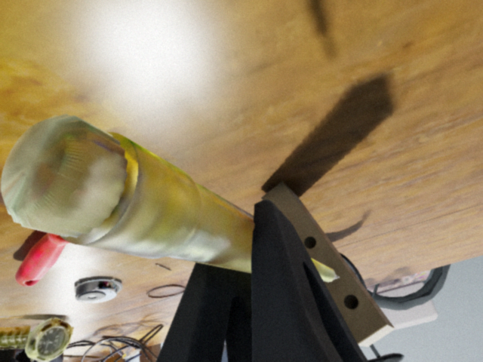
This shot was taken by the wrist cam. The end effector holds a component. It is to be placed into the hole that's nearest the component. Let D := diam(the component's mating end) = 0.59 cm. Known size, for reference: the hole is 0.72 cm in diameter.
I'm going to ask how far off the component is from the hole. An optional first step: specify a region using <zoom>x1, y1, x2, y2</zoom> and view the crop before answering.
<zoom>280, 240, 380, 340</zoom>
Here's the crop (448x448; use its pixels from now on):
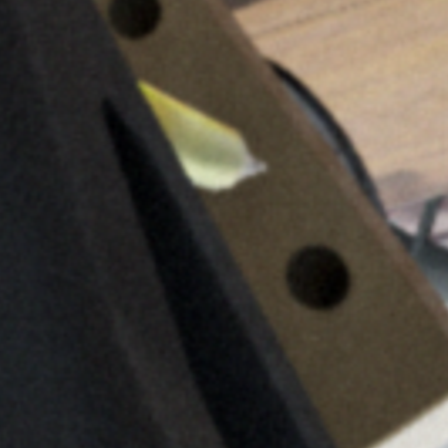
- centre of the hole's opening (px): (317, 277)
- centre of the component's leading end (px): (253, 170)
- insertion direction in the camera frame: [0.46, 0.39, 0.79]
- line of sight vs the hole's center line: 13.4 degrees
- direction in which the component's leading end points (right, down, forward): [0.45, 0.31, 0.84]

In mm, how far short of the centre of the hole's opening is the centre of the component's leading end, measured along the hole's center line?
Unclear when looking along the axis: roughly 15 to 36 mm. A look from the side would help.
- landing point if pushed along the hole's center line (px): (325, 221)

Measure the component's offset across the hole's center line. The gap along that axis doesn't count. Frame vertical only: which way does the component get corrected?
Toward the bottom

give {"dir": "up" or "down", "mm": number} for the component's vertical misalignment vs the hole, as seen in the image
{"dir": "up", "mm": 6.1}

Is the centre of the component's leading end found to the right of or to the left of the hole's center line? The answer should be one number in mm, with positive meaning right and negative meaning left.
1.7

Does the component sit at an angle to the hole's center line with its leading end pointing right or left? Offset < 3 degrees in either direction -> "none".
none

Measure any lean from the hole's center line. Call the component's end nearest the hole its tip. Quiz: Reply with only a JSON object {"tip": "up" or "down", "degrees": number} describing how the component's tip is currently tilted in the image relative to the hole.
{"tip": "up", "degrees": 5.3}

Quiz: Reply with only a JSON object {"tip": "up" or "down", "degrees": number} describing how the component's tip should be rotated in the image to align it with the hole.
{"tip": "down", "degrees": 5.3}
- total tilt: 5.4 degrees
